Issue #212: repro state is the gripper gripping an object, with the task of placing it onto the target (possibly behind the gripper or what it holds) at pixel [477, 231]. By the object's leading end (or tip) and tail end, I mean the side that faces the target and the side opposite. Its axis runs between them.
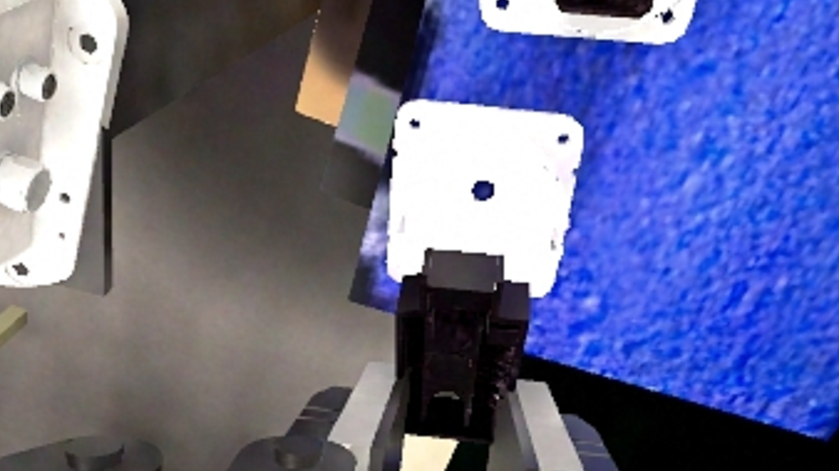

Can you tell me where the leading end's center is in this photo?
(459, 336)

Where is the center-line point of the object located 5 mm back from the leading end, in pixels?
(457, 361)

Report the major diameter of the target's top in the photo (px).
180 px

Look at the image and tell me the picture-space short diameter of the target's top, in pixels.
168 px

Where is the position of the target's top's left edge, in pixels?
(388, 228)

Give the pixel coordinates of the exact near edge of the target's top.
(483, 140)

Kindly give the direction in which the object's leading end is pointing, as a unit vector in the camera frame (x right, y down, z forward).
[0.12, -0.76, 0.64]

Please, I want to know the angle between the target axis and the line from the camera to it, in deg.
23°

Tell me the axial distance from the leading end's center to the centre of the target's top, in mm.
61.3 mm

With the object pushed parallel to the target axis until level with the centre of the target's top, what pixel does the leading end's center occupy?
(469, 195)

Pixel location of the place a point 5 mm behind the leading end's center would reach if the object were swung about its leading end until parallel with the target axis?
(458, 354)

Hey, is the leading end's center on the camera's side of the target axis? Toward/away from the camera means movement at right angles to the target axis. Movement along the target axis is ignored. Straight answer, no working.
Yes

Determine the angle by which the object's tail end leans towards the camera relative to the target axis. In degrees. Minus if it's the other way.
-16

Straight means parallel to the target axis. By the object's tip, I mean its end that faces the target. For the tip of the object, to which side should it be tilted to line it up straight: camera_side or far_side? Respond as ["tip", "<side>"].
["tip", "far_side"]

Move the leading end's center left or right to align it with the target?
Right
